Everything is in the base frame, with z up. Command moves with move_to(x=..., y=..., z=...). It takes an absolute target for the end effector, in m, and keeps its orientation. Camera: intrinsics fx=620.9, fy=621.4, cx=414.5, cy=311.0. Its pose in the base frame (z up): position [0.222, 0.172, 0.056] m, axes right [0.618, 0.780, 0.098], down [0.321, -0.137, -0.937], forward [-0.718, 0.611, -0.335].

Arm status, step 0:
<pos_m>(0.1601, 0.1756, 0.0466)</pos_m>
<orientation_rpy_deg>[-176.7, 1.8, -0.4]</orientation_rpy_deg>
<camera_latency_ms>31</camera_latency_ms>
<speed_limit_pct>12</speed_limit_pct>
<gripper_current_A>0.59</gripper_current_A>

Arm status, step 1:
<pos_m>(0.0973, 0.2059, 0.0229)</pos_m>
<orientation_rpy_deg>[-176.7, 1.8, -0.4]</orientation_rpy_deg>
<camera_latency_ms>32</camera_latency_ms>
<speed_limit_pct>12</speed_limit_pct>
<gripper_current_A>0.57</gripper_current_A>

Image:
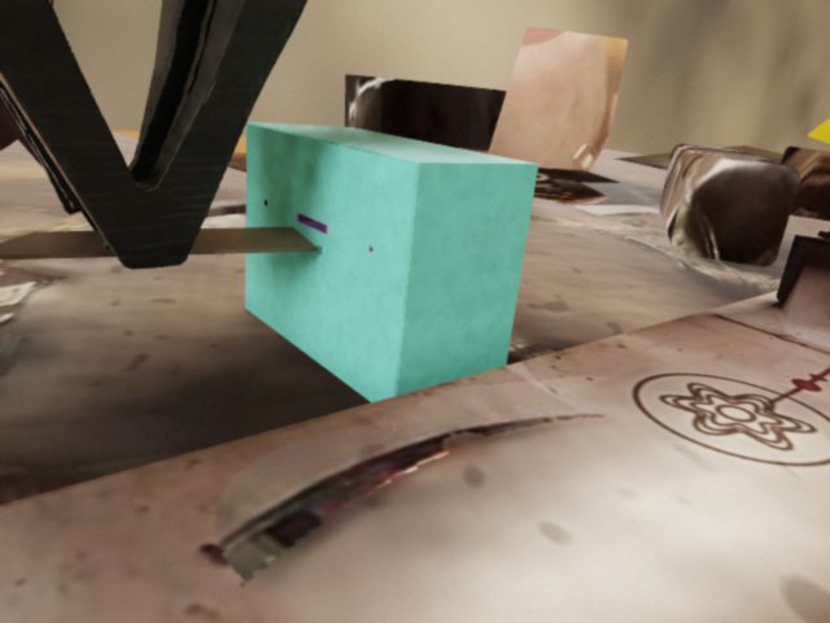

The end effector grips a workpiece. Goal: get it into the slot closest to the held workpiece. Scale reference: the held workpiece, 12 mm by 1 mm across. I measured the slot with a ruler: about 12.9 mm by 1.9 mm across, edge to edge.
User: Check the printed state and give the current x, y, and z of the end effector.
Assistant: (0.0973, 0.2059, 0.0229)
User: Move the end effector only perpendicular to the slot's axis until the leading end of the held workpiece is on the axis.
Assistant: move_to(x=0.0977, y=0.2059, z=0.0265)
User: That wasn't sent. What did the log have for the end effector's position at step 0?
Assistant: (0.1601, 0.1756, 0.0466)
